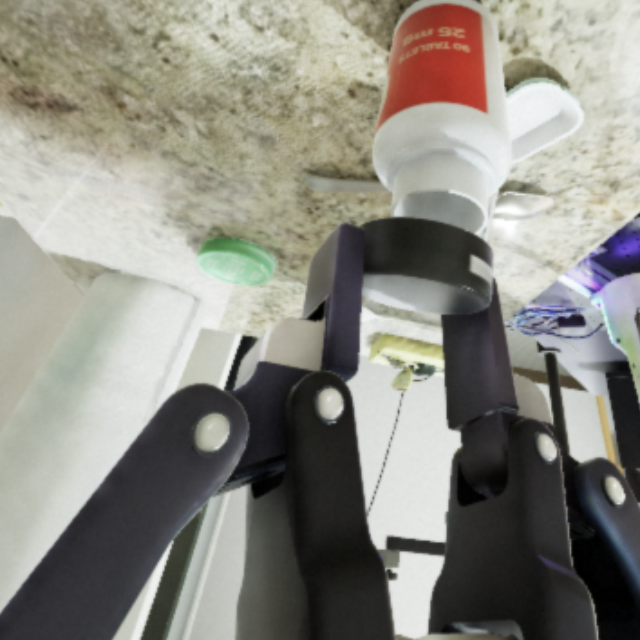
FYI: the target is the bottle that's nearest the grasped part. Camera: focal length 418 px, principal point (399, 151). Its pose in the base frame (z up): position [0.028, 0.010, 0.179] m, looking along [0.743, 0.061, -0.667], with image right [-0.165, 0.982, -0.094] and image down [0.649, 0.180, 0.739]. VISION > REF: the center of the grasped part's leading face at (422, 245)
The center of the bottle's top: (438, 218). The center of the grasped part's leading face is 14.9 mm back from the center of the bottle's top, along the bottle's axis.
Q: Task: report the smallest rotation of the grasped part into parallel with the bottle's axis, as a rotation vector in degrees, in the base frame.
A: [-2, -10, 0]
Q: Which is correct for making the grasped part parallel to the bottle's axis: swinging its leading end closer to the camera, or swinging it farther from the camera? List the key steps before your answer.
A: Leading end at (422, 245)
10 mm back along its center line: (417, 280)
If it were straight, that would be at (420, 278)
The difference has a component of 2.7 px farther from the camera
At about 1.63 px/mm, that's 2.7 / 1.63 = 1.7 mm
Its rear end leans asin(1.7 / 10) = 10° that way, so its leading end points closer to the camera
So: farther
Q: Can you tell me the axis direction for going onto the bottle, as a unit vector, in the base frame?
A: [0.00, 0.00, -1.00]
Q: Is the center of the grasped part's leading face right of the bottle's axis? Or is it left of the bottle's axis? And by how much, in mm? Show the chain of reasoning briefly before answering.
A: Leading end at (422, 245), bottle at (438, 218)
Gap along the axis ≈ 14.9 mm
Pushed straight on, it lands at (425, 203)
Its miss has a component of 14.3 px left
Scale that way ≈ 3.15 px/mm
Offset = 14.3 / 3.15 = 4.5 mm
So: left, 4.5 mm
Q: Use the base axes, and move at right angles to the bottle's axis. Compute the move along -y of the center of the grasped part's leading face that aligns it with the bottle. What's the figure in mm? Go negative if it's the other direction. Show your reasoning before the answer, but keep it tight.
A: Move right ≈ 4.5 mm, along [-0.19, 0.98, 0.00]
Move farther from the camera ≈ 7.8 mm, along [0.98, 0.19, 0.00]
y: 4.5 × 0.98 + 7.8 × 0.19 = 5.9 mm
So: -5.9
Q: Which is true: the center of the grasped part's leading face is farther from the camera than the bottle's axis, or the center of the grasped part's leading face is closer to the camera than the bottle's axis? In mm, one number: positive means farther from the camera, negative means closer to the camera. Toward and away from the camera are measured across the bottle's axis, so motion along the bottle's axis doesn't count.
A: -7.8
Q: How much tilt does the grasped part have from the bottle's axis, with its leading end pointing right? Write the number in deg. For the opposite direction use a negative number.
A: 4
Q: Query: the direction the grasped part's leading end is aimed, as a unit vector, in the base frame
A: [-0.18, 0.04, -0.98]
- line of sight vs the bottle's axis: 57°
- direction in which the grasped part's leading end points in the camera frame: [0.16, -0.83, 0.53]
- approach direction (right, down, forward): [0.09, -0.74, 0.67]
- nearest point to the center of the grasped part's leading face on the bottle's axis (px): (437, 260)
